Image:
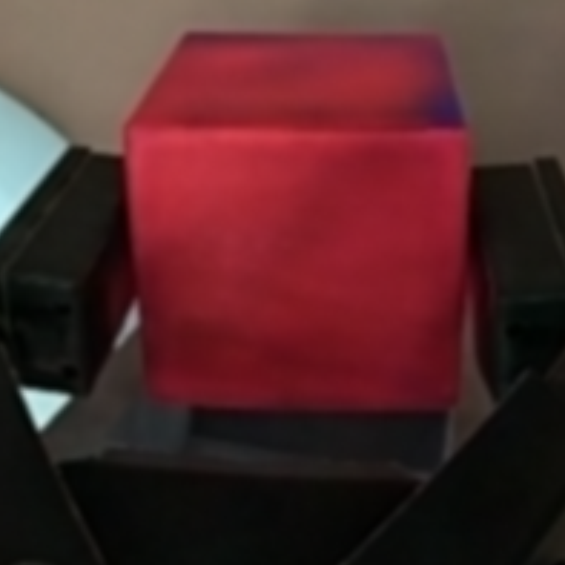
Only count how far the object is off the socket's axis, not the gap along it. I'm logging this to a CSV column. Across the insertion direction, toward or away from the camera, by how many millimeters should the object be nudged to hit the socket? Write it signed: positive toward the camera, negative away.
7.2
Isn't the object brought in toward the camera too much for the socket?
No
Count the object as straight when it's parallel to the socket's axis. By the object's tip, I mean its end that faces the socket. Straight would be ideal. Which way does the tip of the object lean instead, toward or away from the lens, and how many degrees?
Away from the lens, 9°
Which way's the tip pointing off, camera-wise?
Away from the camera.
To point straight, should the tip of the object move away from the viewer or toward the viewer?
toward
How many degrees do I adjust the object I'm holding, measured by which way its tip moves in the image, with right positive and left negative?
-6°
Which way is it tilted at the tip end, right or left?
right
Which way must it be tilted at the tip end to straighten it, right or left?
left
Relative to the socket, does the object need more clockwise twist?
Yes.
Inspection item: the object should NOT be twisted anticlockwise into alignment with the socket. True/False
True
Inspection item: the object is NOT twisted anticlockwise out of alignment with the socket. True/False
False
